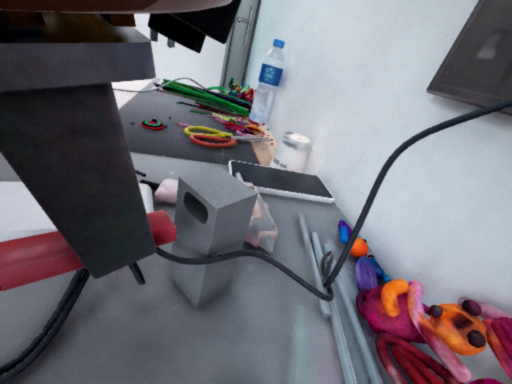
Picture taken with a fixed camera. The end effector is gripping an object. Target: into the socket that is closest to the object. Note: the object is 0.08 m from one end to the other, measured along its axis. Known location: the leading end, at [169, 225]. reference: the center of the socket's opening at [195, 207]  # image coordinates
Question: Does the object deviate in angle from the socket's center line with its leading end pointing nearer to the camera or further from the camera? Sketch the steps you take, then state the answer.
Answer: If it were straight, the object would be seen about 65° from end-on
It's seen about 71° from end-on
Its tail end leans 71 - 65 = 6° further from the camera, so its leading end points nearer to the camera
=> Nearer
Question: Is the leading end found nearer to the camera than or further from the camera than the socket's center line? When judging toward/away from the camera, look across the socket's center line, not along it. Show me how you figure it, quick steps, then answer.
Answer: Leading end at [169, 225], socket at [195, 207]
Gap along the axis ≈ 16.8 mm
Pushed straight in, it lands at [195, 215]
Its miss has a component of 2.8 px further from the camera
Scale that way ≈ 0.88 px/mm
Offset = 2.8 / 0.88 = 3.2 mm
=> Further
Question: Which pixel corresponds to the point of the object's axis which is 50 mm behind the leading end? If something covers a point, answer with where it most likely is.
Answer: [53, 253]
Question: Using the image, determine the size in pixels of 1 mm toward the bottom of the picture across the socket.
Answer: 1.7
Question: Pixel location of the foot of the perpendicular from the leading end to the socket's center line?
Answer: [169, 216]
